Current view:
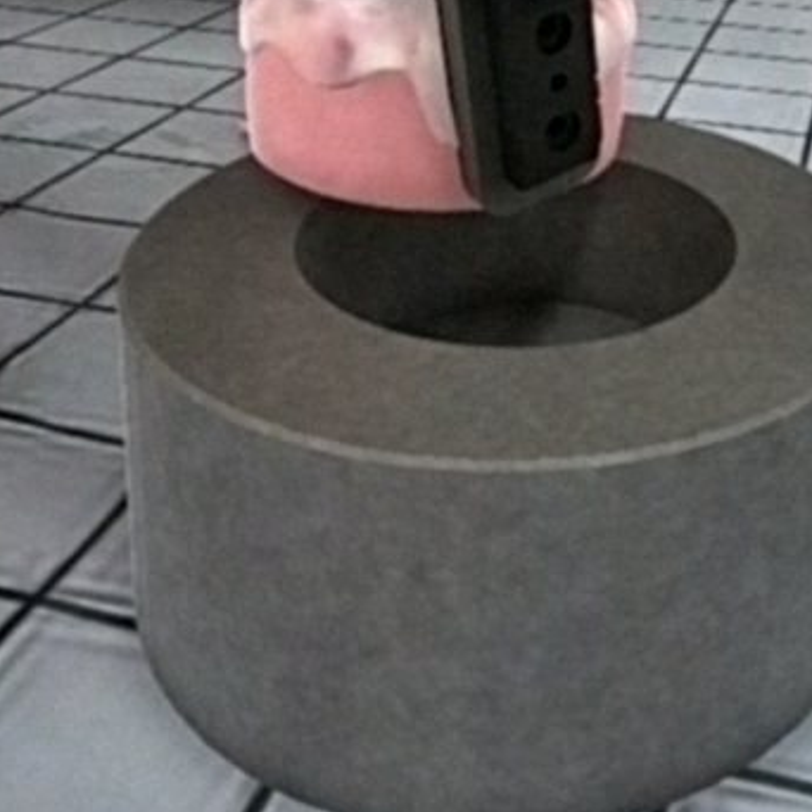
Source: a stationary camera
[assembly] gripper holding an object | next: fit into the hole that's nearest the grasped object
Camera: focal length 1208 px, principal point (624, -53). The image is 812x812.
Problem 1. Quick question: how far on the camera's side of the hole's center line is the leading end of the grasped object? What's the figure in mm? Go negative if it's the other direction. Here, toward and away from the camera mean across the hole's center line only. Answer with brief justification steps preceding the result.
Leading end at (437, 145), hole at (519, 230)
Gap along the axis ≈ 3.1 mm
Pushed straight in, it lands at (437, 162)
Its miss has a component of 69.3 px away from the camera
Scale that way ≈ 2.46 px/mm
Offset = 69.3 / 2.46 = 28.2 mm
So: -28.2

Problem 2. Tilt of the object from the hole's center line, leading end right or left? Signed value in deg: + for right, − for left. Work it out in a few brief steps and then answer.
Leading end at (437, 145)
10 mm back along its center line: (439, 92)
If it were straight, that would be at (437, 92)
The difference has a component of 2.1 px right
At about 5.71 px/mm, that's 2.1 / 5.71 = 0.4 mm
Its rear end leans asin(0.4 / 10) = 2° that way, so its leading end points left
So: -2

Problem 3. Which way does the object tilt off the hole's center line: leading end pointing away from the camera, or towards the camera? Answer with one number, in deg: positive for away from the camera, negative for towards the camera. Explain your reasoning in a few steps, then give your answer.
If it were straight, the object would be seen about 68° from end-on
It's seen about 70° from end-on
Its rear end leans 70 - 68 = 2° away from the camera, so its leading end points towards the camera
So: -2
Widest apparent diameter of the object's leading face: 356 px
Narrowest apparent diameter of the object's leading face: 123 px
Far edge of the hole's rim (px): (513, 148)
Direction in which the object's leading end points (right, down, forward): [-0.07, 0.98, 0.18]
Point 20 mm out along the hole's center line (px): (521, 110)
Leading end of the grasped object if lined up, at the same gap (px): (519, 212)
